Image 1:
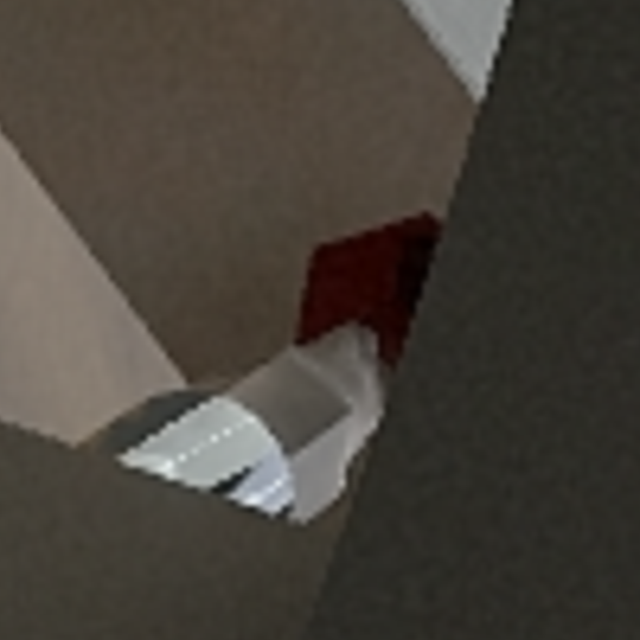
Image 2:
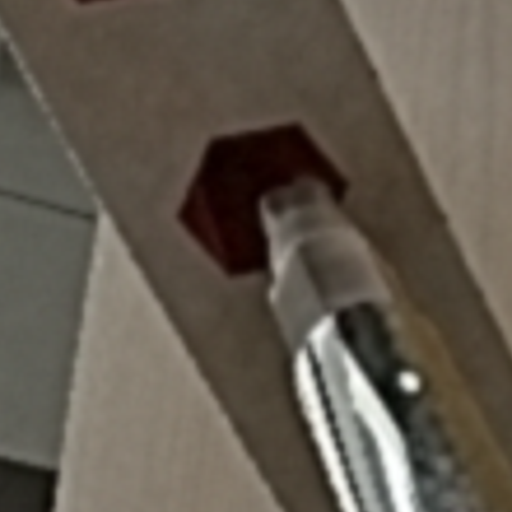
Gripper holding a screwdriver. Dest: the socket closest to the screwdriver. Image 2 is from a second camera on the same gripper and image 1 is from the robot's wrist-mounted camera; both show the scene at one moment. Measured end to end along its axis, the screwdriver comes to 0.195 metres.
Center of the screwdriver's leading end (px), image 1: [368, 366]
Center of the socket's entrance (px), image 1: [405, 333]
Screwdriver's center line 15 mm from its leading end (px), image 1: [267, 439]
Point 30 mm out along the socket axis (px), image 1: [202, 494]
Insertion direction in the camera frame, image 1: [0.35, -0.25, 0.91]
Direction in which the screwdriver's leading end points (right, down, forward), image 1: [0.36, -0.24, 0.90]
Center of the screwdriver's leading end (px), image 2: [290, 195]
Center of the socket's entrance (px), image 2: [263, 200]
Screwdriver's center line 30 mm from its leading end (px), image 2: [390, 413]
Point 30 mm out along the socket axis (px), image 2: [353, 411]
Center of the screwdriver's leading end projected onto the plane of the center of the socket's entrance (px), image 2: [285, 186]
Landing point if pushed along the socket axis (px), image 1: [378, 358]
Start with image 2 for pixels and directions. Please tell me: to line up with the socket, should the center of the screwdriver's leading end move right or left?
Left
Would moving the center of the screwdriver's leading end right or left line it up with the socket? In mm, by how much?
Left, 1.7 mm
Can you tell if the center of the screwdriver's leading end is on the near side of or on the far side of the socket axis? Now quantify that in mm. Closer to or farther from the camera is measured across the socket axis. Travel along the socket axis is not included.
Near side, 0.3 mm
